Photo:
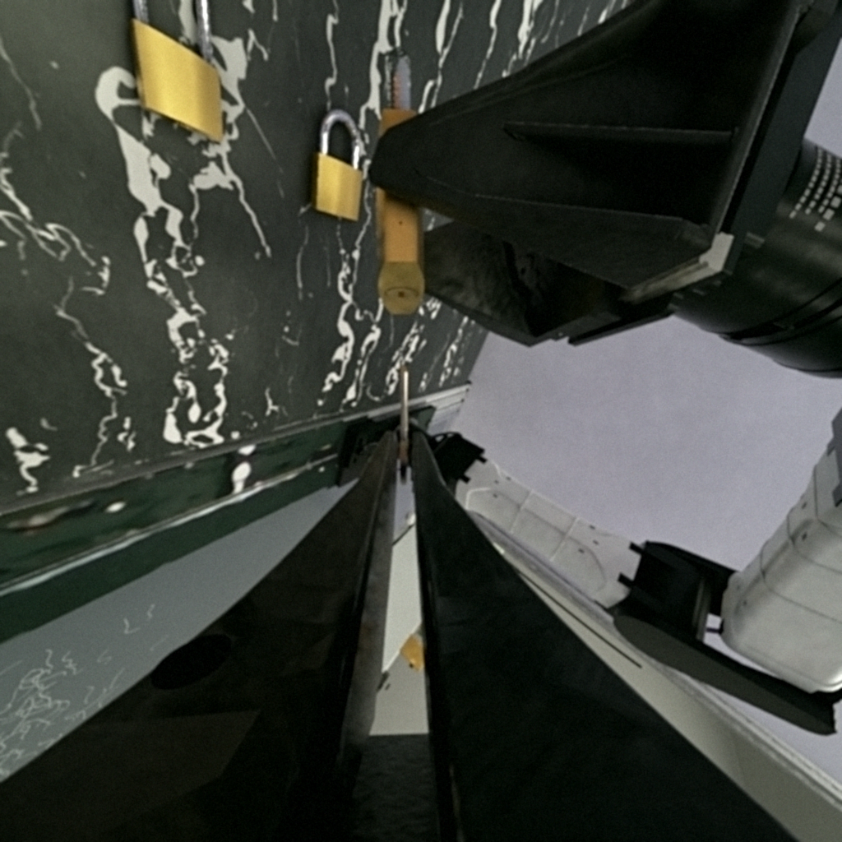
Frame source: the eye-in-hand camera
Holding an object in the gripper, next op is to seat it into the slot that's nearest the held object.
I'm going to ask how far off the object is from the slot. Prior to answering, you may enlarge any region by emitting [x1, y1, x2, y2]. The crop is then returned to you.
[300, 210, 540, 450]
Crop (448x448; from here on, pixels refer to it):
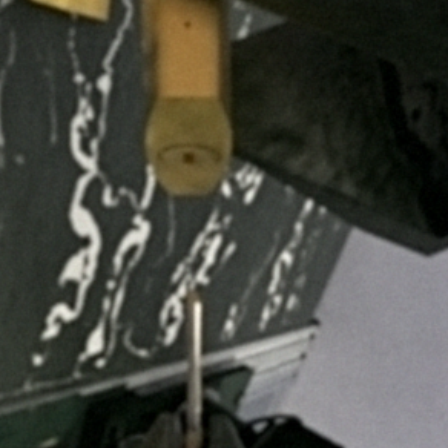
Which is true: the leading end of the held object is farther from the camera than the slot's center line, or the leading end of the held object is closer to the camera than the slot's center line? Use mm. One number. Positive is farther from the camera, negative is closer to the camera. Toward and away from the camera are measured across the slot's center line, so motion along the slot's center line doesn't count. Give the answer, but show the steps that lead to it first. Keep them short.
Leading end at x=193, y=292, slot at x=188, y=158
Gap along the axis ≈ 26.1 mm
Pushed straight in, it lands at x=191, y=144
Its miss has a component of 13.6 px closer to the camera
Scale that way ≈ 2.03 px/mm
Offset = 13.6 / 2.03 = 6.7 mm
=> -6.7
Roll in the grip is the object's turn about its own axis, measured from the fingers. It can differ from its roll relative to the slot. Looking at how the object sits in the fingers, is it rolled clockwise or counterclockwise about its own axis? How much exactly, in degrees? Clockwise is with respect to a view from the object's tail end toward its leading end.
3° counterclockwise
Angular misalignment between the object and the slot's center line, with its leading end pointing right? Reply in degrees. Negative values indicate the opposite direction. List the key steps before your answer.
Leading end at x=193, y=292
20 mm back along its center line: x=193, y=401
If it were straight, that would be at x=194, y=402
The difference has a component of 1.0 px left
At about 5.36 px/mm, that's 1.0 / 5.36 = 0.2 mm
Its tail end leans asin(0.2 / 20) = 1° that way, so its leading end points right
=> 1
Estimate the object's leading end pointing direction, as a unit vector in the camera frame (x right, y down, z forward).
[0.01, -0.99, -0.16]
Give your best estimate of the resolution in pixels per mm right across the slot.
5.3
